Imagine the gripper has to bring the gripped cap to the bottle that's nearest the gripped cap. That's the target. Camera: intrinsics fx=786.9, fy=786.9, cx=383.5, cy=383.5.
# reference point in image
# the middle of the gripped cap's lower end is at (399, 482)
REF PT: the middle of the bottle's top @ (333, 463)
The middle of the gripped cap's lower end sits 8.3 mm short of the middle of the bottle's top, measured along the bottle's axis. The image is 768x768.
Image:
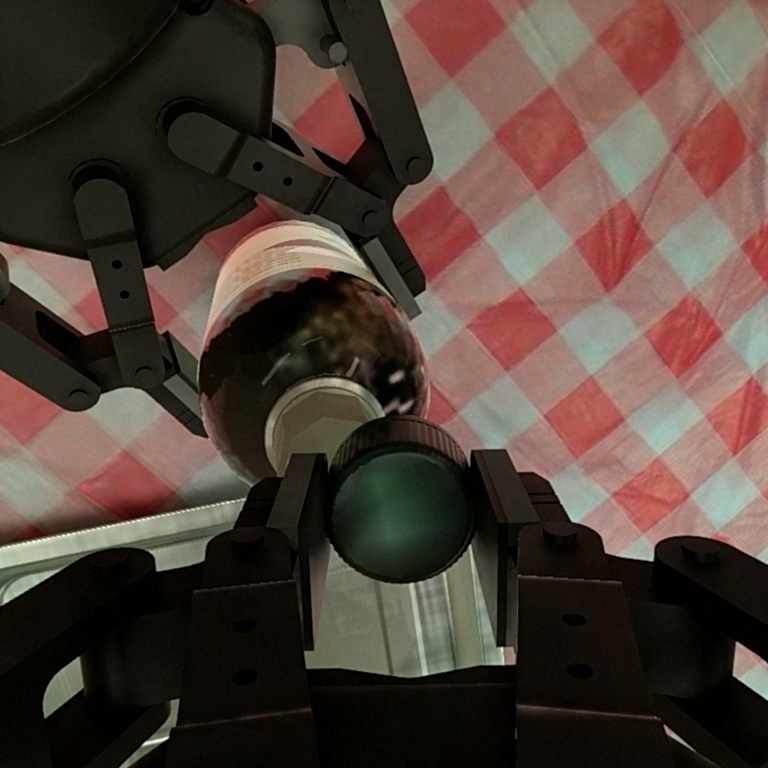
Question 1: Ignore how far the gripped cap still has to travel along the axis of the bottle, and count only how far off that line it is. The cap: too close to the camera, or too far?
Too far
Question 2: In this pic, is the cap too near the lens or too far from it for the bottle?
Too far
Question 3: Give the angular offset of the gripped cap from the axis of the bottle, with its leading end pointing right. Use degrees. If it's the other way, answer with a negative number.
8
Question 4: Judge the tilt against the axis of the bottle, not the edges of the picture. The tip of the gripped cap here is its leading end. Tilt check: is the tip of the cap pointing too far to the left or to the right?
right
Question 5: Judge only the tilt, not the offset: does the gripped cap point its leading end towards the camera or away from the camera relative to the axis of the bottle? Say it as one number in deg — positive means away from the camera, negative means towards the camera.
5
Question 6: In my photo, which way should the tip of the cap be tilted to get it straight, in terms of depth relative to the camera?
Toward the camera
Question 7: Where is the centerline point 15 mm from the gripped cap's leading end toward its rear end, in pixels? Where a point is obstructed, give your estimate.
(401, 512)
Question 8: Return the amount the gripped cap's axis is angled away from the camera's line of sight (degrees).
23°
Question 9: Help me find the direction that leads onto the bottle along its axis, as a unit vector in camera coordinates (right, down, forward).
[-0.16, -0.31, 0.94]
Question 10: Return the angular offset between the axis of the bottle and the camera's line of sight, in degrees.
24°
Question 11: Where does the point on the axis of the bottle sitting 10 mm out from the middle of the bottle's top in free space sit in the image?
(338, 483)
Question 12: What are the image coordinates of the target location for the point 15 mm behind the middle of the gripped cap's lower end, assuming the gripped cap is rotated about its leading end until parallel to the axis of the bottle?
(413, 515)
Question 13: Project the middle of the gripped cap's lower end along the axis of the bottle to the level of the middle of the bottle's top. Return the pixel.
(392, 465)
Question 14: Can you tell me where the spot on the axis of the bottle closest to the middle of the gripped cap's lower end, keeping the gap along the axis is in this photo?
(338, 479)
